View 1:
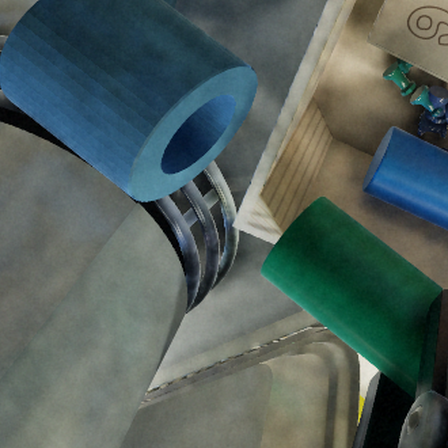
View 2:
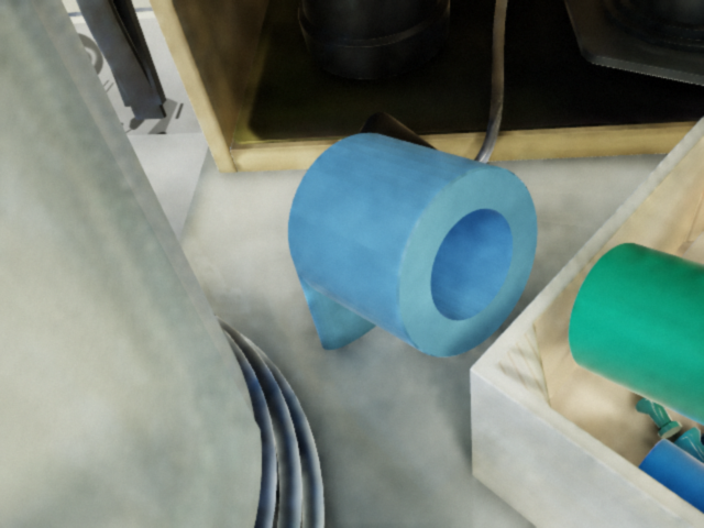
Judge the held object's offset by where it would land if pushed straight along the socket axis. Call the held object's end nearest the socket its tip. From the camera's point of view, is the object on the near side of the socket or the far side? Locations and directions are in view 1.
The near side.

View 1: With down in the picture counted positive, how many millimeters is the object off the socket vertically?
6 mm

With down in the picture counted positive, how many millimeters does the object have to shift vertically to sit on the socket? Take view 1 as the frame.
-6 mm

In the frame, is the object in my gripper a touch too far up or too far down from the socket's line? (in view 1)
down
